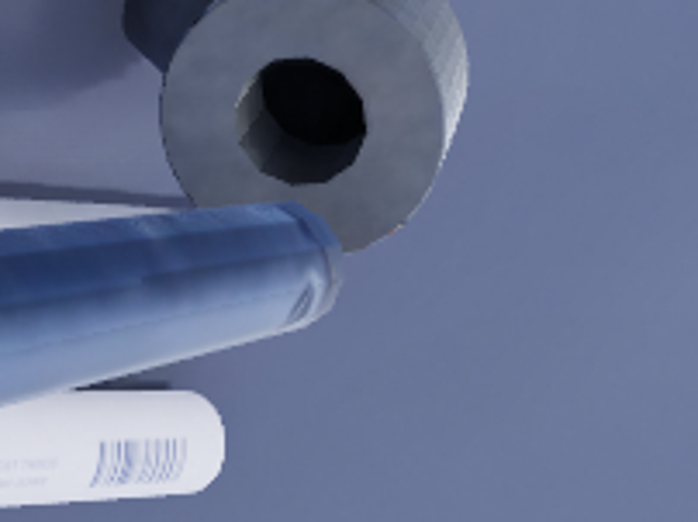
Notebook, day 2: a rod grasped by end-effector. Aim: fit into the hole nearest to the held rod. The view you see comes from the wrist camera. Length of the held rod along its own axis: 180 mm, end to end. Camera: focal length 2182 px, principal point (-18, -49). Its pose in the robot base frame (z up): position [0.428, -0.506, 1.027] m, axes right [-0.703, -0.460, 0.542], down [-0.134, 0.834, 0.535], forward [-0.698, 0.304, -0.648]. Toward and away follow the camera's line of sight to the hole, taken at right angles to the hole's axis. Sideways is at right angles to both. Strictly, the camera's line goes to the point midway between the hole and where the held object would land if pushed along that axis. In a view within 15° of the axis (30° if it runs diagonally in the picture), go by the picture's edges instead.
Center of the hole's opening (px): (299, 121)
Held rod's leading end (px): (282, 264)
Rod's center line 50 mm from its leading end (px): (102, 297)
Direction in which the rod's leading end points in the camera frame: [0.45, 0.07, 0.89]
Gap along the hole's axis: 21.8 mm
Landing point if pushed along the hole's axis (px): (313, 207)

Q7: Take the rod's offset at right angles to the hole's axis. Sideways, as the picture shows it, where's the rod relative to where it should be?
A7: Too far right

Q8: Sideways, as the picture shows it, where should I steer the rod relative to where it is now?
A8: Further left

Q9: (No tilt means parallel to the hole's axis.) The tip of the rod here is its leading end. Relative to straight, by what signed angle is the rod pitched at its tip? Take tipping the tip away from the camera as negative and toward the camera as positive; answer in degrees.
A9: -8°

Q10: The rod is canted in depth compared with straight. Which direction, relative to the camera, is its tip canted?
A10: Away from the camera

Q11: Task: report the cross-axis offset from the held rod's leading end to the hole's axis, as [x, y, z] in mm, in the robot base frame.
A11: [3.6, -8.2, -5.6]

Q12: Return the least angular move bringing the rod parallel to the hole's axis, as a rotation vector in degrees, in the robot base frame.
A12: [-4, -15, 6]

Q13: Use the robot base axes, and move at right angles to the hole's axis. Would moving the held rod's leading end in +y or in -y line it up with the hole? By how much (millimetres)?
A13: -y, 8.2 mm

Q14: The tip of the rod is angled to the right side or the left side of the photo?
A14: It is angled to the right side.

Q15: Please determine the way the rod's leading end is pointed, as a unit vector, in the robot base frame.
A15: [-0.95, 0.12, -0.30]

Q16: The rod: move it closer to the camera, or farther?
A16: Closer

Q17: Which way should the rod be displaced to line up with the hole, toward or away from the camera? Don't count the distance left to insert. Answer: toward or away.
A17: toward
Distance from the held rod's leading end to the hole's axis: 10.6 mm
